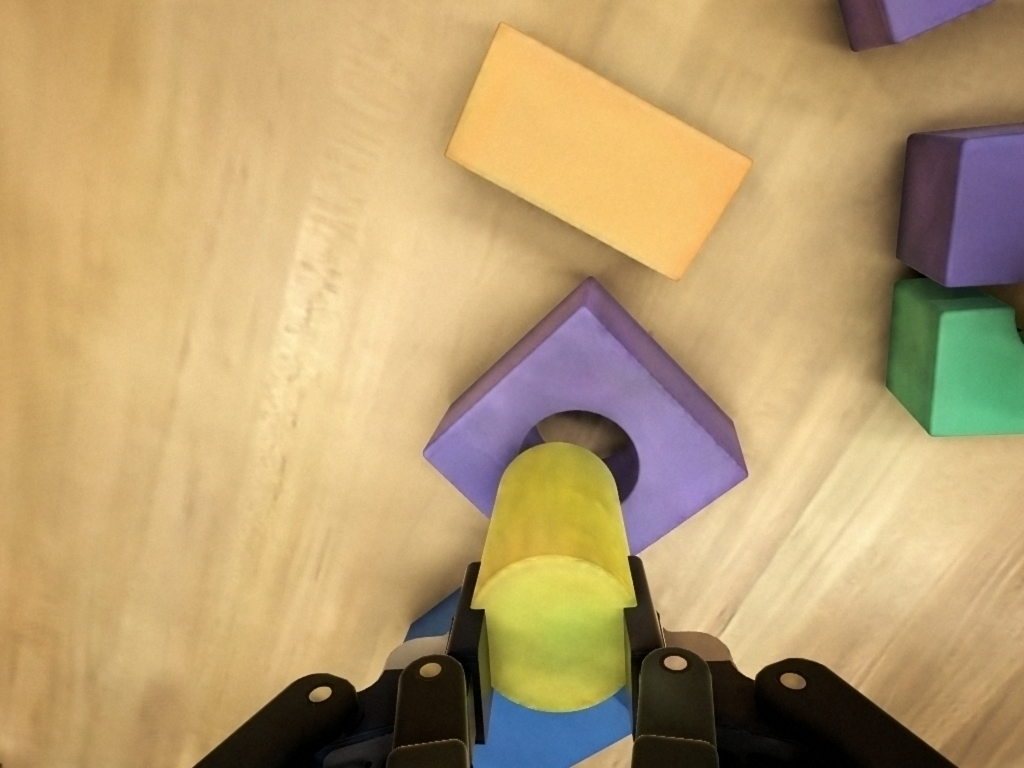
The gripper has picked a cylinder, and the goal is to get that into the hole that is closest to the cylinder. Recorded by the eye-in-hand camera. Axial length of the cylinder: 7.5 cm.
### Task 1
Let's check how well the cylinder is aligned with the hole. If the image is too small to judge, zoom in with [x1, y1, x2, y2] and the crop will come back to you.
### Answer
[350, 220, 800, 670]
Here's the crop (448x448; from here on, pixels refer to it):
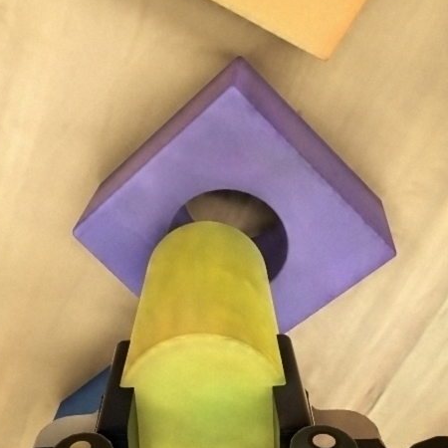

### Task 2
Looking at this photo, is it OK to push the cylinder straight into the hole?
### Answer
No. Swing the cylinder's rear end 4 deg left and 9 deg away from the camera, pivoting on its leading end. Shift the cylinder 4 mm right and 9 mm toward the camera. Then push it straight in.
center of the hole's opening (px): [226, 244]
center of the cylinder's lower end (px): [206, 276]
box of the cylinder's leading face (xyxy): [147, 220, 266, 330]
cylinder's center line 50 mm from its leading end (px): [204, 357]
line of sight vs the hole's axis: 29 deg
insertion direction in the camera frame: [0.17, -0.37, 0.91]
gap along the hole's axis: 7 mm
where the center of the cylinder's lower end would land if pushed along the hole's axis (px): [208, 265]
